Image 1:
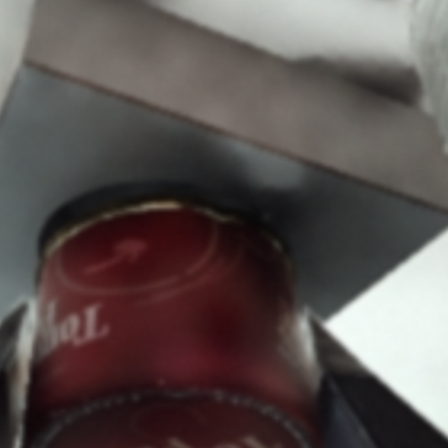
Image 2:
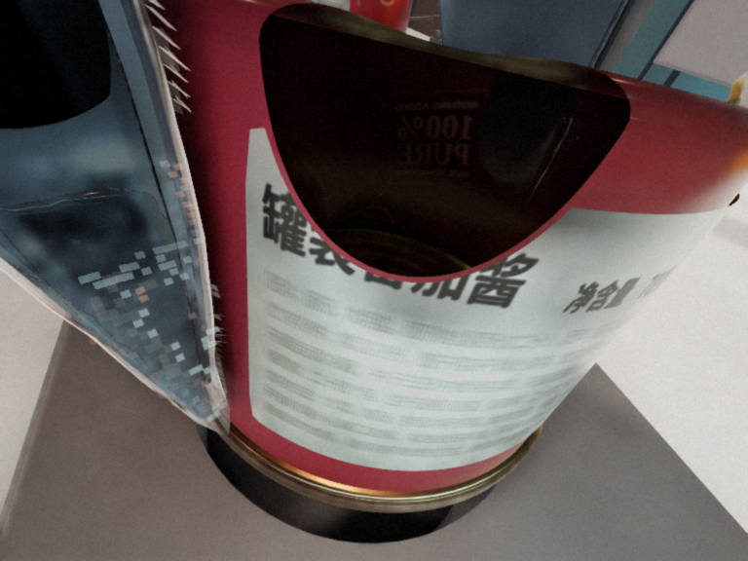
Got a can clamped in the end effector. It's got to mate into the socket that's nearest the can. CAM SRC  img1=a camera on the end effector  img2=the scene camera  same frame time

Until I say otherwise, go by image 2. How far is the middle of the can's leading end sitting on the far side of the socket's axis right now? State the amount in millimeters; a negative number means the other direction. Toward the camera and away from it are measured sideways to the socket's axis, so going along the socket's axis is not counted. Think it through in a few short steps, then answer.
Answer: Image 2: leading end at [374, 325], socket at [367, 343]
Image 1: leading end at [165, 280], socket at [164, 261]
Let g be the gap along the axis, d the offset away from image 2's camera, and s the offset to the right in image 2
s ≈ 0.3 mm
In image 2 it looks 3.1 mm out along the axis: 0.6 g + 0.8 d = 3.1
In image 1 it looks 3.9 mm out along the axis: 0.84 g - 0.3 d + 0.46 s = 3.9
Solving: g = 4.6 mm, d = 0.4 mm
Answer: 0.4
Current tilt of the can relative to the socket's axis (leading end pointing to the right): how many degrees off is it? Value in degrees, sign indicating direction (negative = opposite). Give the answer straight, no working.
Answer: 3
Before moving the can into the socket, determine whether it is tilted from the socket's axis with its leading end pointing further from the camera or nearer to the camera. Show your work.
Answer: If it were straight, the can would be seen about 40° from end-on
It's seen about 47° from end-on
Its rear end leans 47 - 40 = 7° further from the camera, so its leading end points nearer to the camera
Answer: nearer
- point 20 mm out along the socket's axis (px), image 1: [159, 348]
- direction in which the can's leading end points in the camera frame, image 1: [-0.01, -0.65, 0.76]
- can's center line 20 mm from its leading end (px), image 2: [403, 216]
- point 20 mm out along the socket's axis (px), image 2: [395, 256]
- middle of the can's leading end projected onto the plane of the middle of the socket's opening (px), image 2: [369, 342]
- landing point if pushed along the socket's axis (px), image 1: [166, 262]
